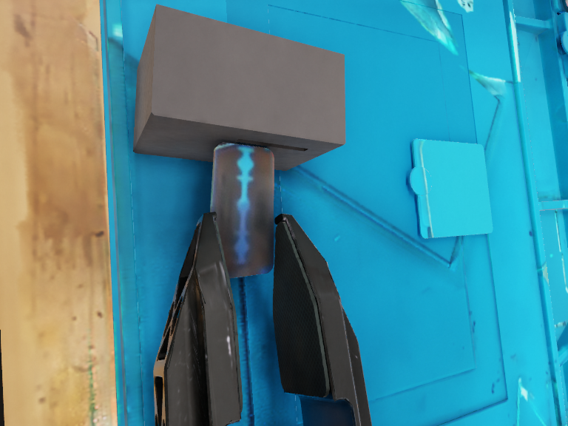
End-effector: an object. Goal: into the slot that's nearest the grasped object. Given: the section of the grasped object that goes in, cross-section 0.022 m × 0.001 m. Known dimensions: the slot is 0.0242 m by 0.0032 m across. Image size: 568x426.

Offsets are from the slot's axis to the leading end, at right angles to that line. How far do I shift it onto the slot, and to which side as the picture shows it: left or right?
8.4 mm to the right
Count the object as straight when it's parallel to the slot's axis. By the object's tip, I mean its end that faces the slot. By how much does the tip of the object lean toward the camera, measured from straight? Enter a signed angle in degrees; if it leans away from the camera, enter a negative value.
7°
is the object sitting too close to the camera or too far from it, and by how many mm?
too close to the camera, 3.0 mm
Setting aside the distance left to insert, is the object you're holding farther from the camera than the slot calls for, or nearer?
Nearer
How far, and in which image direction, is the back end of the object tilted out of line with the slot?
2° to the left
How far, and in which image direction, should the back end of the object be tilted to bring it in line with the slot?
2° to the right
